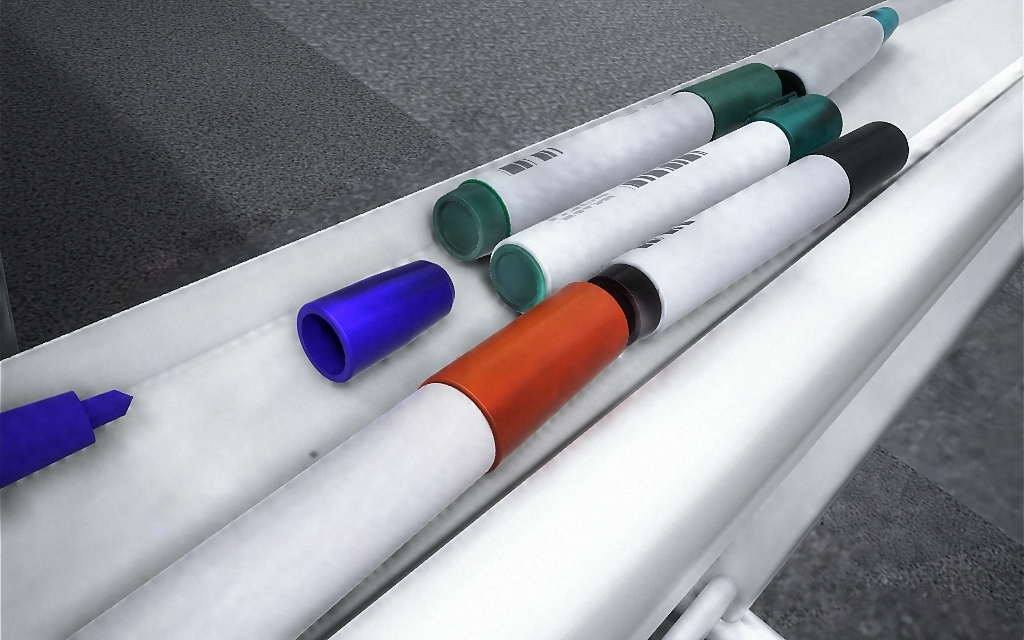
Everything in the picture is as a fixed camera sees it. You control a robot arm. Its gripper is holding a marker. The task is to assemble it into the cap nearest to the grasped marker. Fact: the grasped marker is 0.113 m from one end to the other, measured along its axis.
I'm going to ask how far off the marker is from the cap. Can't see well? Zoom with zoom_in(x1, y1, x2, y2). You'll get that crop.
zoom_in(0, 70, 520, 590)
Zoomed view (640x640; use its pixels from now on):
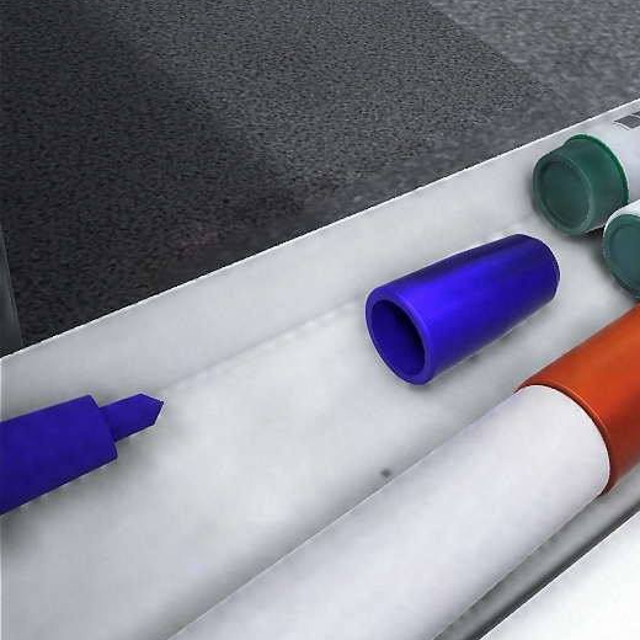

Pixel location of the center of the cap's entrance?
[397, 338]

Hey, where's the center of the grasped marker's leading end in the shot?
[164, 402]

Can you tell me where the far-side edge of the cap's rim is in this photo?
[379, 346]

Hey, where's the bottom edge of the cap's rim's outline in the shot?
[416, 375]

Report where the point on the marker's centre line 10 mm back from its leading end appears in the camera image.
[75, 437]

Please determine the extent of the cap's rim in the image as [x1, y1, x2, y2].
[371, 299, 425, 375]

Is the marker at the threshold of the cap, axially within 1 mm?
no

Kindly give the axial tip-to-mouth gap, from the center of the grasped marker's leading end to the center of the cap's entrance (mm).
33.3 mm

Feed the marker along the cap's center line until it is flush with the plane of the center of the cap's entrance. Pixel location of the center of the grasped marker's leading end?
[390, 293]

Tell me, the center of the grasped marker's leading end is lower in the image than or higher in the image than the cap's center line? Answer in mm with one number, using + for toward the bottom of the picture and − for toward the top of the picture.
-6.0

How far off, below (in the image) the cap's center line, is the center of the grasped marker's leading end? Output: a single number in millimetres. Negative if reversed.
-6.0

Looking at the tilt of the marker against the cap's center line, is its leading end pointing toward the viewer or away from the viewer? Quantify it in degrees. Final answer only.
toward, 7°

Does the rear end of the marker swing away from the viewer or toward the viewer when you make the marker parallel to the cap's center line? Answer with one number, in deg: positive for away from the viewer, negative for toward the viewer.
-7

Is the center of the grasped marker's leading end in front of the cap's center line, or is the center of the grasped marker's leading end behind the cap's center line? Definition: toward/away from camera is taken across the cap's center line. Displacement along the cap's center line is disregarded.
in front
